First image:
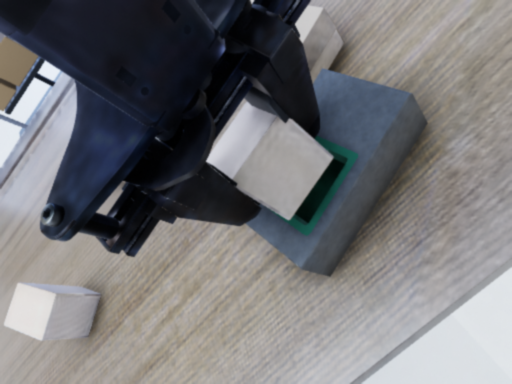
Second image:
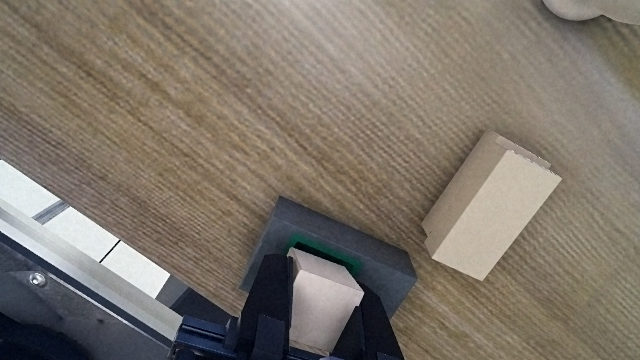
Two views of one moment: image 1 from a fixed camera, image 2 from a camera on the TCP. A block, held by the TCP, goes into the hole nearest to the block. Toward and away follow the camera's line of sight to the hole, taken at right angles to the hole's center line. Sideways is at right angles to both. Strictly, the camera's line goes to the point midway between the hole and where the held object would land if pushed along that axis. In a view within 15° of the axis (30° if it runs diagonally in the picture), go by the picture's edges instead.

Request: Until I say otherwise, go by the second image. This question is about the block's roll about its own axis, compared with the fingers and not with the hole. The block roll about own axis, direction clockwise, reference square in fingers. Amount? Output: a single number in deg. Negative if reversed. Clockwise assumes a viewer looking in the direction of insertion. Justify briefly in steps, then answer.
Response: Across its leading end, its midline runs from (294, 311) to (318, 256)
Square in the fingers, that would run from (295, 311) to (318, 256)
So it's rolled about 1° clockwise
Final answer: +1

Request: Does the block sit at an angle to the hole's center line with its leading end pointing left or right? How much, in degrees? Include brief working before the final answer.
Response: Leading end at (306, 284)
20 mm back along its center line: (314, 302)
If it were straight, that would be at (304, 312)
The difference has a component of 9.4 px right
At about 2.31 px/mm, that's 9.4 / 2.31 = 4.1 mm
Its back end leans asin(4.1 / 20) = 12° that way, so its leading end points left
Final answer: left, 12 degrees

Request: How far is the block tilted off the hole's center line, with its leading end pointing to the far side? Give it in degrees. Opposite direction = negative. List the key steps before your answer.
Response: Leading end at (306, 284)
20 mm back along its center line: (314, 302)
If it were straight, that would be at (304, 312)
The difference has a component of 9.0 px to the near side
At about 1.89 px/mm, that's 9.0 / 1.89 = 4.8 mm
Its back end leans asin(4.8 / 20) = 14° that way, so its leading end points to the far side
Final answer: +14

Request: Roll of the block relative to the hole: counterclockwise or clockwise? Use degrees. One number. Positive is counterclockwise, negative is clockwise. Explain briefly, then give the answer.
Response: Across its leading end, its midline runs from (294, 311) to (318, 256)
Matched to the hole, that would run from (294, 311) to (319, 256)
So it's rolled about 0°
Final answer: 0

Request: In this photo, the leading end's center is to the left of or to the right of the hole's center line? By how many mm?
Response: left, 2.7 mm
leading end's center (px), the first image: (292, 178)
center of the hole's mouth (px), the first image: (300, 177)
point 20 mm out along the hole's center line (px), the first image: (274, 160)
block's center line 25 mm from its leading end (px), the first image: (249, 145)
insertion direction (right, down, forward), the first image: [0.59, 0.29, 0.75]
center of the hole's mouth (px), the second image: (312, 277)
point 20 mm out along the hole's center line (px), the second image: (311, 303)
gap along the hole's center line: 6.0 mm
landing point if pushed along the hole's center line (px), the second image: (307, 277)
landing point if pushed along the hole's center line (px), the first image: (299, 183)
